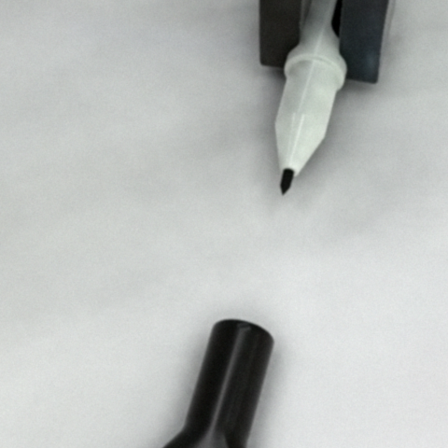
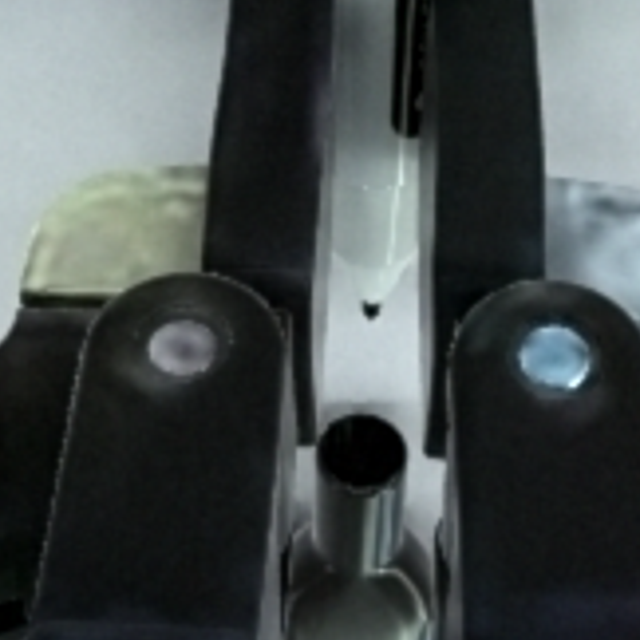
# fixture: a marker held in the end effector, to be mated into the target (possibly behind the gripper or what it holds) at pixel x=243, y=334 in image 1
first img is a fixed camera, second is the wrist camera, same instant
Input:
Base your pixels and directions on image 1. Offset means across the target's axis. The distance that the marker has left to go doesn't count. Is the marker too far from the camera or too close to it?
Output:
Too close to the camera, by 1.9 mm.
